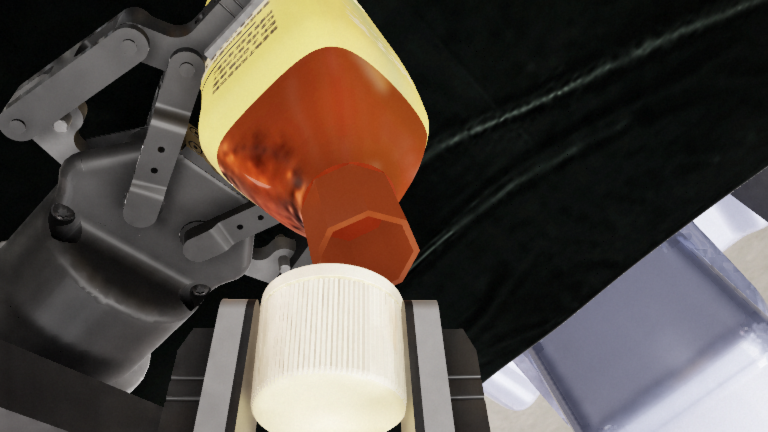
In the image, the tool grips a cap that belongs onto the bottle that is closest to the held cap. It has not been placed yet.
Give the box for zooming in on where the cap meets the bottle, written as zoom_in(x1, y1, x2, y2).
zoom_in(120, 112, 440, 432)
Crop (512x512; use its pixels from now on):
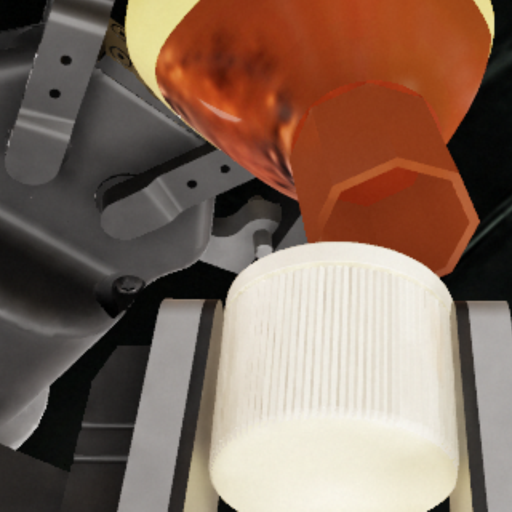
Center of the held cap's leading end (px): (342, 308)
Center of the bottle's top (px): (395, 231)
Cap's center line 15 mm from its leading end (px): (338, 406)
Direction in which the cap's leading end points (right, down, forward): [-0.03, -0.72, 0.70]
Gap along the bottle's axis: 7.2 mm
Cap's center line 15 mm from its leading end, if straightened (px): (362, 389)
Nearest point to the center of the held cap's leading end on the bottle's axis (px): (407, 263)
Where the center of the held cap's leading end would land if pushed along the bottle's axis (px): (333, 275)
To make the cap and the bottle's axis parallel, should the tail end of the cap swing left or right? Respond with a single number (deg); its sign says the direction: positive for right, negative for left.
13.8
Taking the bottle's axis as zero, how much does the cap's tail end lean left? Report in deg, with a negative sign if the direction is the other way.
13.8
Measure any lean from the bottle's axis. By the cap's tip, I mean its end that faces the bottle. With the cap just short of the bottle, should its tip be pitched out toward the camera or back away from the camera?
Back away from the camera
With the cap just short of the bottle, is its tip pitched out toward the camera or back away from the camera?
Out toward the camera
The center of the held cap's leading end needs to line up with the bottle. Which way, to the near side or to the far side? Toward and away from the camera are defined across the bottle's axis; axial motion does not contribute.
Near side
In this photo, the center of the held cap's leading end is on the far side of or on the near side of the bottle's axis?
Far side
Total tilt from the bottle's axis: 16.6 degrees
